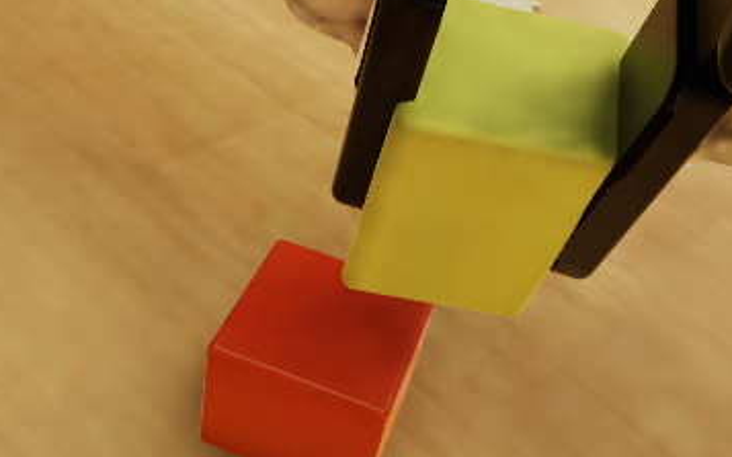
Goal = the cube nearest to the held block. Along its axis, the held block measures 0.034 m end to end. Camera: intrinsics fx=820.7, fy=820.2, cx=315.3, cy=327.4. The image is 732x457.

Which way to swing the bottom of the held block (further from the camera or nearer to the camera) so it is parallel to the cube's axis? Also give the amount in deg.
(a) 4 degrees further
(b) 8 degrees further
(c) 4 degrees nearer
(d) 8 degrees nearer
d
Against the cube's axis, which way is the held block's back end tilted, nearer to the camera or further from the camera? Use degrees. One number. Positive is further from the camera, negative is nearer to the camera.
-8
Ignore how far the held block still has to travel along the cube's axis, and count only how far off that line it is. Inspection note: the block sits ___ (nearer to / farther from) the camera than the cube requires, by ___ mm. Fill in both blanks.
Farther from, 5.2 mm
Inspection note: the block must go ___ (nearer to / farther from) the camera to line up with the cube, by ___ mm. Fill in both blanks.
Nearer to, 5.2 mm
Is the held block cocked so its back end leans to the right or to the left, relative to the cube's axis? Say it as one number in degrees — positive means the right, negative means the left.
5
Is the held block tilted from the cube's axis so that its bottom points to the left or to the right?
left
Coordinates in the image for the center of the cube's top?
(328, 316)
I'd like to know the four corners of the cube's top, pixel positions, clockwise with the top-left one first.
(277, 233), (439, 288), (391, 415), (204, 347)
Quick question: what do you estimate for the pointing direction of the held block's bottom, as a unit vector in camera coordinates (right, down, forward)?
[-0.17, 0.55, 0.82]
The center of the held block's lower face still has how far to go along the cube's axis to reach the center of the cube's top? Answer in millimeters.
18.8 mm
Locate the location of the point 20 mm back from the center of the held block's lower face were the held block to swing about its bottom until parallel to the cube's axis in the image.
(476, 135)
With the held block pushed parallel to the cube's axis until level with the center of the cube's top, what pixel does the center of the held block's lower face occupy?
(419, 317)
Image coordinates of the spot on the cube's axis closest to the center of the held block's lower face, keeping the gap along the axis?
(344, 235)
